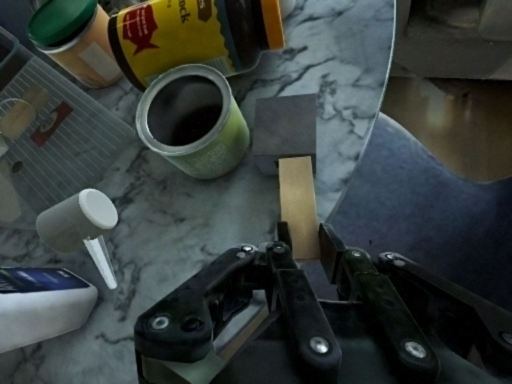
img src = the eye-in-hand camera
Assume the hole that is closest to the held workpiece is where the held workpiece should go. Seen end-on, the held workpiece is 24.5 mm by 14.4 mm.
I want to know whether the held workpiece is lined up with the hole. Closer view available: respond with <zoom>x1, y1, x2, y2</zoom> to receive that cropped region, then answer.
<zoom>210, 70, 400, 260</zoom>
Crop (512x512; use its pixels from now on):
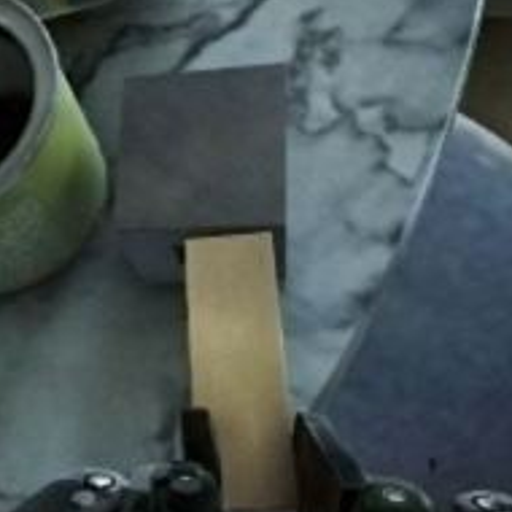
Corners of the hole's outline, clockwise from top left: (171, 245), (257, 242), (259, 262), (179, 264)
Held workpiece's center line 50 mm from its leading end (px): (240, 415)
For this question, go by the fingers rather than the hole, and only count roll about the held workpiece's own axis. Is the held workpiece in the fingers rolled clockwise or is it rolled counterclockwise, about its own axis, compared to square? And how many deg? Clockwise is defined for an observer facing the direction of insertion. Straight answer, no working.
Counterclockwise, 11°
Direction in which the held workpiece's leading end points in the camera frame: [0.00, -0.92, 0.39]
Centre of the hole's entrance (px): (216, 254)
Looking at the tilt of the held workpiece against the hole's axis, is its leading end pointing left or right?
Left
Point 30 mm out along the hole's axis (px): (214, 347)
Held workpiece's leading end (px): (227, 247)
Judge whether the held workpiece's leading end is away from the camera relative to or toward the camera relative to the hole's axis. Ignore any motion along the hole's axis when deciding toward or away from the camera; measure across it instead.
Toward
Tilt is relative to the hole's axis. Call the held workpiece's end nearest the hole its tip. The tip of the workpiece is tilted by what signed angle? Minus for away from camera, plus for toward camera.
-7°
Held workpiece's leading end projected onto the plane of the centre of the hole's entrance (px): (228, 235)
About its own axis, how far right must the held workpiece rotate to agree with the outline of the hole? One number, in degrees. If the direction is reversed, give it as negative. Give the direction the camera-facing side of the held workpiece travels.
-3
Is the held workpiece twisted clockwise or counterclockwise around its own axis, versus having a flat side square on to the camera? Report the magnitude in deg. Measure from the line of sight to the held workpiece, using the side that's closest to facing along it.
0°
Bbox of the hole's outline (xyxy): [171, 242, 259, 264]
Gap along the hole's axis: 3.9 mm
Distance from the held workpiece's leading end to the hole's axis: 15.1 mm
